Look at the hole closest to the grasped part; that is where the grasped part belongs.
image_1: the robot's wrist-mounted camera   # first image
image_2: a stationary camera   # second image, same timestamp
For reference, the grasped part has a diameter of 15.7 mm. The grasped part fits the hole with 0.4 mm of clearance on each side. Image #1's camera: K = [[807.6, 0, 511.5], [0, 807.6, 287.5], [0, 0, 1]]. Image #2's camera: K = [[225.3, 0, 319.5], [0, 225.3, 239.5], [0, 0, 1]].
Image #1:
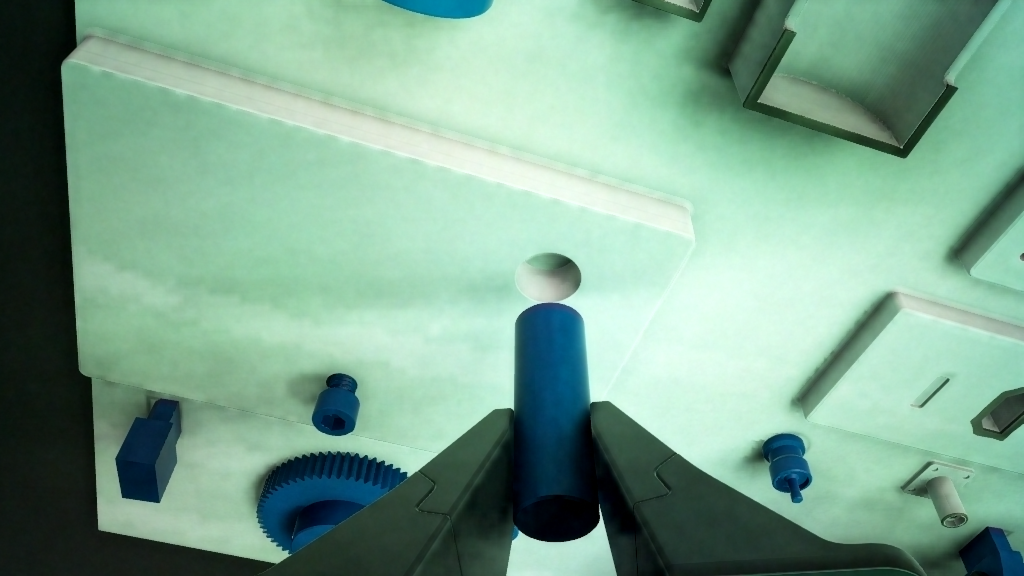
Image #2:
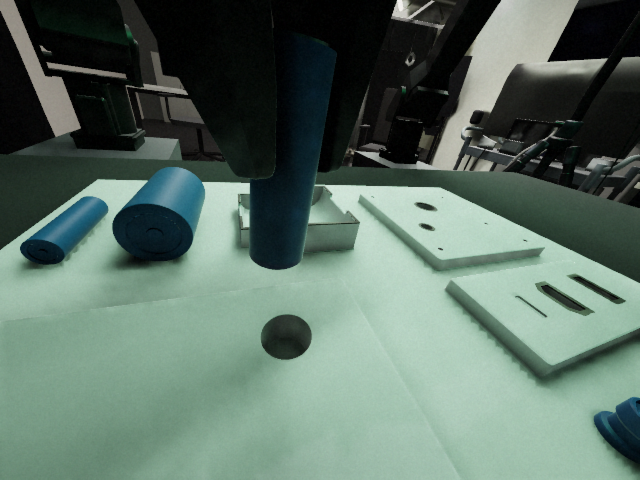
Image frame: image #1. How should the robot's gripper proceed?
Move the grasped part 9.4 mm farther from the camera. Then push it straight in.
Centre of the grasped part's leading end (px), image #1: (549, 326)
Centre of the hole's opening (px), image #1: (548, 278)
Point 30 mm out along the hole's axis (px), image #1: (548, 363)
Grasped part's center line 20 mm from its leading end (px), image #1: (552, 395)
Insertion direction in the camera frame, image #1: [0.03, -0.66, 0.75]
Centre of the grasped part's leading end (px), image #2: (276, 253)
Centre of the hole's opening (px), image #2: (286, 334)
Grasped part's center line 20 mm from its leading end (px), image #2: (282, 190)
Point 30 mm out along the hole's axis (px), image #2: (293, 264)
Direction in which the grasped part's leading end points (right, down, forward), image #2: [-0.17, 0.83, 0.53]
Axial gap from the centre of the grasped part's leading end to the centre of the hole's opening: 27.4 mm
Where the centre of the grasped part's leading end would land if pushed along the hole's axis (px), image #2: (273, 314)
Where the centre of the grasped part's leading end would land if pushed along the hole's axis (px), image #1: (549, 250)

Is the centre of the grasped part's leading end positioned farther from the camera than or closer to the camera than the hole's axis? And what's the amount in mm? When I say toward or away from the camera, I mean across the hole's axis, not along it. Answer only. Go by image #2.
8.1 mm farther

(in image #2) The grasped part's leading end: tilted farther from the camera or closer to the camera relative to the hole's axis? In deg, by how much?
1 deg farther
